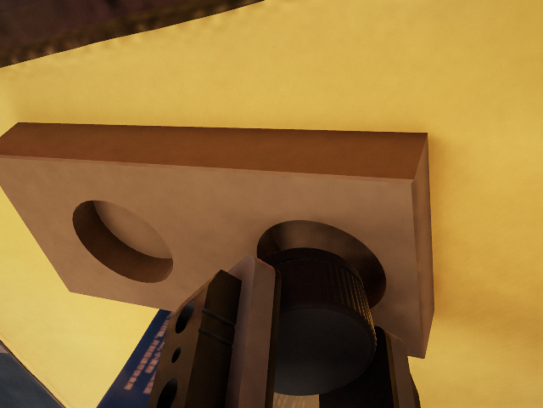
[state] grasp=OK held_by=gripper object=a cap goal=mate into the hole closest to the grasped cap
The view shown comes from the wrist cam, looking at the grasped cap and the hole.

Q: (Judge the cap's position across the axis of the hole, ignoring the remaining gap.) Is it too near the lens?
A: No

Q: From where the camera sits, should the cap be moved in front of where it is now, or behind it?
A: in front

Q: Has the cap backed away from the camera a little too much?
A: Yes

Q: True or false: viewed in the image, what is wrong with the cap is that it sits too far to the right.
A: False

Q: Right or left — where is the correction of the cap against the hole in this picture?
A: Right

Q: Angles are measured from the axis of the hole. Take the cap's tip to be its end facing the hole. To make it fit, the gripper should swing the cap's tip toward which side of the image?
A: Right

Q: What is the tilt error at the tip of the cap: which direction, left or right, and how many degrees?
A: Left, 21°

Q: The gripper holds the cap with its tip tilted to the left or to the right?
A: The tip is tilted to the left.

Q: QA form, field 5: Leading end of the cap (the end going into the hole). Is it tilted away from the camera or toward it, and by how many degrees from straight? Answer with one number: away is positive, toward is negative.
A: 14°

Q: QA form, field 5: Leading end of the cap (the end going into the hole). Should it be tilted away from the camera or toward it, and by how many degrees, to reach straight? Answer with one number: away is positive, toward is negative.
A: -14°

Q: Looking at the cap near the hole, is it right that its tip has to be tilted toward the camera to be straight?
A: Yes
